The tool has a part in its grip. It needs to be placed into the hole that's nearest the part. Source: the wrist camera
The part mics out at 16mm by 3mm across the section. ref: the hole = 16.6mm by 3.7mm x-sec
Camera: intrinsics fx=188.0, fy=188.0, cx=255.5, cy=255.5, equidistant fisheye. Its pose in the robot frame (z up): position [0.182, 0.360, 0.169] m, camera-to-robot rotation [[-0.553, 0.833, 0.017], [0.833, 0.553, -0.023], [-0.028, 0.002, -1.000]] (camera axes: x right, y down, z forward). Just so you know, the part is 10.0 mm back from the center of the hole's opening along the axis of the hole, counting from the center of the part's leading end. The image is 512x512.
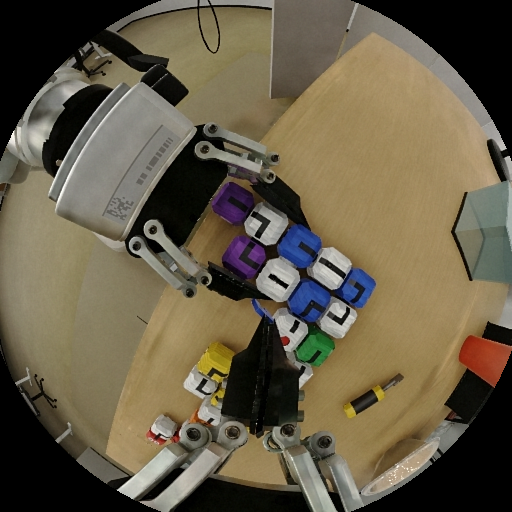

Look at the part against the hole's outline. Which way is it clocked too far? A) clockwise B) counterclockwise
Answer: A
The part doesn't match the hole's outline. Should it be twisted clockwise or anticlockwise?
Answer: anticlockwise
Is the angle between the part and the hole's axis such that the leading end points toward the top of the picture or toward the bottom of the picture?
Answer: up
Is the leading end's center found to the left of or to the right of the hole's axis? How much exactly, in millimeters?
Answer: 14.0 mm left
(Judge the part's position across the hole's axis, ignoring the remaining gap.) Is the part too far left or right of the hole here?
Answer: left
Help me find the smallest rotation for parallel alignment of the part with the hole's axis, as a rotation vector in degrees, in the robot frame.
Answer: [11, 2, 0]
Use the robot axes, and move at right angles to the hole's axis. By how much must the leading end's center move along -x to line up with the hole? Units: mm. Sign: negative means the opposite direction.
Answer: 21.0
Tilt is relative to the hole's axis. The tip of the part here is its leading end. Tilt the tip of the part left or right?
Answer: Right
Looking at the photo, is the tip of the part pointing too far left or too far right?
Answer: It's pointing too far left.
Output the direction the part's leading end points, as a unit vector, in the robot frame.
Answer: [0.03, -0.19, -0.98]
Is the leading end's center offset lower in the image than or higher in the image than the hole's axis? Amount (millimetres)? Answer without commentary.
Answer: 16.0 mm lower
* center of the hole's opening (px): (278, 281)
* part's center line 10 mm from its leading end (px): (262, 310)
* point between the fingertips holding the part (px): (268, 315)
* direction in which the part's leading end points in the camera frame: [-0.15, -0.08, 0.99]
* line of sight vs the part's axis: 22°
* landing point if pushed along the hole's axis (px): (259, 302)
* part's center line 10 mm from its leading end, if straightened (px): (259, 309)
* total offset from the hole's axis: 21.2 mm
